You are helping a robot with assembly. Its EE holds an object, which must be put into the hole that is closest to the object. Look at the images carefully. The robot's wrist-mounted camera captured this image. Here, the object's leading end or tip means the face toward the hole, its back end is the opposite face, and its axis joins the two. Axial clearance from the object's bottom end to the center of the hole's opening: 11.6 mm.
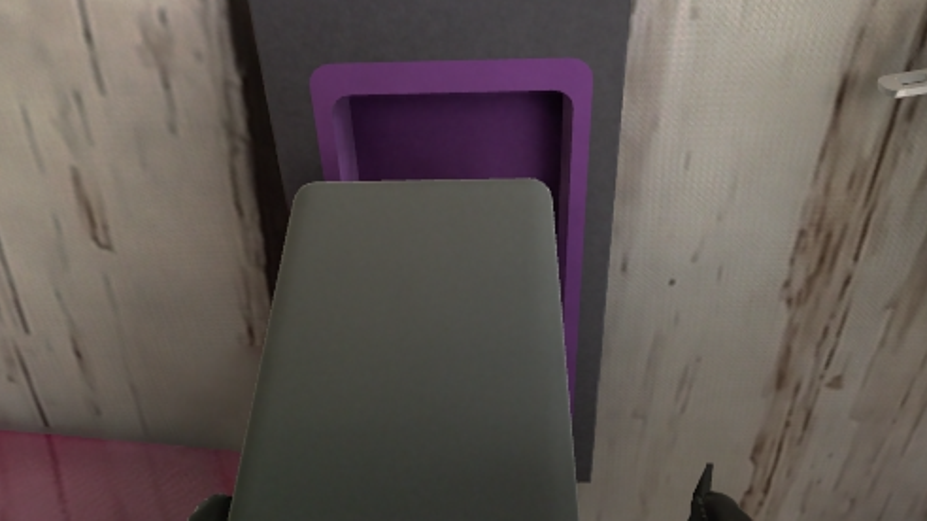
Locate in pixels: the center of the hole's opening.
(459, 275)

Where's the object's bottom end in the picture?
(438, 310)

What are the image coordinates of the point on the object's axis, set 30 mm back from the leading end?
(431, 491)

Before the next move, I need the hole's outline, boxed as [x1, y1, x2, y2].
[329, 89, 574, 415]

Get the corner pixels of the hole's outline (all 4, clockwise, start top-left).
(329, 95), (574, 89), (559, 412), (373, 415)

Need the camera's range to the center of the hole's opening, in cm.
14.2 cm

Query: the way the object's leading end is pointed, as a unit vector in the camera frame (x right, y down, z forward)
[0.00, -0.75, 0.66]

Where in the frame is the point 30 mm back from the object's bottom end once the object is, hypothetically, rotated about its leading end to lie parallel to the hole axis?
(427, 459)

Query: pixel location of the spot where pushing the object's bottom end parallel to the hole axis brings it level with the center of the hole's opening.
(440, 267)

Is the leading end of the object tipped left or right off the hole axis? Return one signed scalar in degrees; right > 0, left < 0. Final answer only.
-1

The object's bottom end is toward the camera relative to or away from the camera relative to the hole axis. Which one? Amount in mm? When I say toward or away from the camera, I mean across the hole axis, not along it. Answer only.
Toward, 1.7 mm

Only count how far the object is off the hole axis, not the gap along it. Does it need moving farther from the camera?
Yes.

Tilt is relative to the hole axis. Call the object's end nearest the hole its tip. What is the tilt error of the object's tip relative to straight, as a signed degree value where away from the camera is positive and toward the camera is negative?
-16°

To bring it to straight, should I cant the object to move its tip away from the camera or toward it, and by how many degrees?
Tip away from the camera, 16°

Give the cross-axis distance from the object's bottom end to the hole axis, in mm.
3.9 mm
